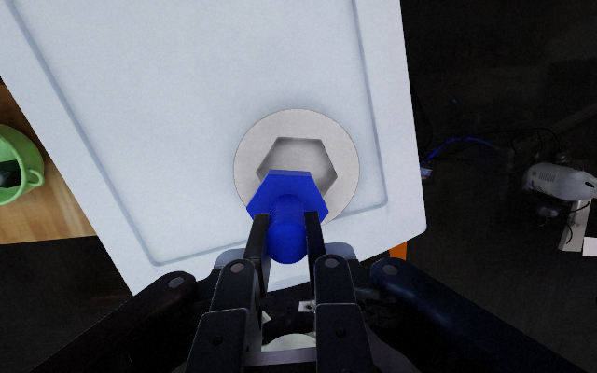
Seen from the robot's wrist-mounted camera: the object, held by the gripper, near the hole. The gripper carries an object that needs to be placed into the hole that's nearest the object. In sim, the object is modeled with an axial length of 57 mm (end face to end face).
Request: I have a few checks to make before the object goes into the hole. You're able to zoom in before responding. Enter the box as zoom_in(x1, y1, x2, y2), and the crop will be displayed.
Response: zoom_in(180, 60, 380, 260)
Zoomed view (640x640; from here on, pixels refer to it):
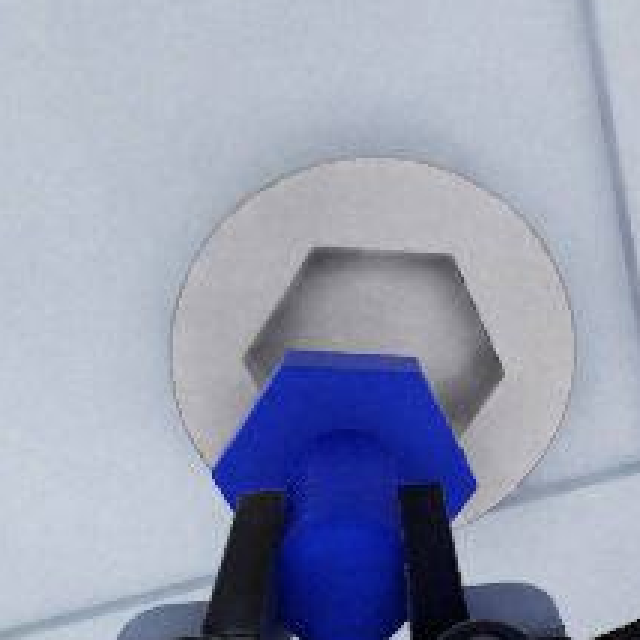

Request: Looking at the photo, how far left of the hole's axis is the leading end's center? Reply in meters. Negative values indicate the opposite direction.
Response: 0.007

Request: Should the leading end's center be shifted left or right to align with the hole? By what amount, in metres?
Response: Right, 0.007 m

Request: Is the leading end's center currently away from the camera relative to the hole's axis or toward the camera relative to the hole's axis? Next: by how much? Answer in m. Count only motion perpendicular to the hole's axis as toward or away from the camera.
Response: Away, 0.016 m

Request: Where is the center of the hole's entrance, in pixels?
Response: (375,367)

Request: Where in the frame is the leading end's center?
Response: (346,456)

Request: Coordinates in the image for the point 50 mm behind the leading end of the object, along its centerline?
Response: (346,576)

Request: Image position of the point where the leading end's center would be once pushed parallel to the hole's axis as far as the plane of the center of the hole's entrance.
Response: (346,437)
